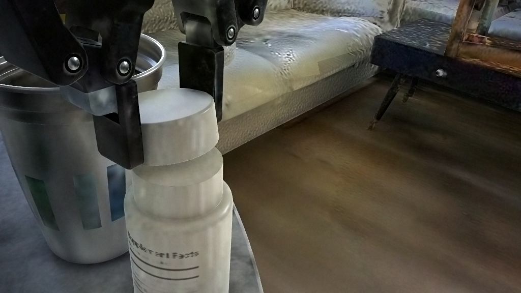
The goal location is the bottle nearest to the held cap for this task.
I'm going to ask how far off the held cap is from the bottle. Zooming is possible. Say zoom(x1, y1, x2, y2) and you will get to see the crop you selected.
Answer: zoom(60, 60, 270, 270)
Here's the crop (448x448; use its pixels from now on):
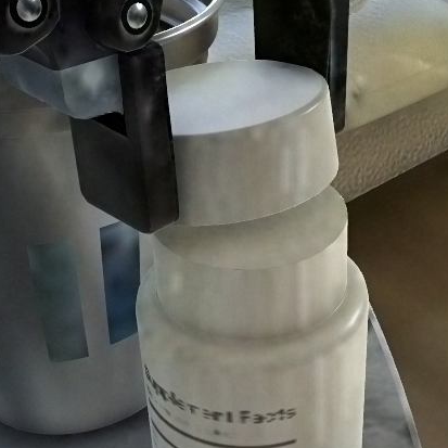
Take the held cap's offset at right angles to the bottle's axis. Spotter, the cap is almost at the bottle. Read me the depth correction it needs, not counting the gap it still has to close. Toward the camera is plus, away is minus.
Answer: +4.3 mm
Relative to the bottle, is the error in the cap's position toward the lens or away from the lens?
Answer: Away from the lens
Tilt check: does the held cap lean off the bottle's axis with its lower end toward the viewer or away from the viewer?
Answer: Toward
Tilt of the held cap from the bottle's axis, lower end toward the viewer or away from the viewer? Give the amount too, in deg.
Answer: Toward, 7°
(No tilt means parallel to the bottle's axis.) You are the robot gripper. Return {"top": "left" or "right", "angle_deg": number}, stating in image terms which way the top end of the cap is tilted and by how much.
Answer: {"top": "left", "angle_deg": 7}
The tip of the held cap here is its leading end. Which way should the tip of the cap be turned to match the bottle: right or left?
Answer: Left
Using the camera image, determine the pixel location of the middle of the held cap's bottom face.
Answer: [230, 176]
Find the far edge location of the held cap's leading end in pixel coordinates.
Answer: [231, 135]
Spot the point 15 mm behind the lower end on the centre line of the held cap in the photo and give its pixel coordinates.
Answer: [218, 110]
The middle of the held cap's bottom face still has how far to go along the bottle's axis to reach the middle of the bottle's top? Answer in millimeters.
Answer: 6.3 mm
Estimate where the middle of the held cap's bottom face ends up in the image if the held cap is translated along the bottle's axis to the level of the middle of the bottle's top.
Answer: [231, 201]
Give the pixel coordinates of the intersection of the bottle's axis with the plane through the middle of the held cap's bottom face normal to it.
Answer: [249, 186]
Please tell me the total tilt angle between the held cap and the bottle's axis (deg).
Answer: 10°
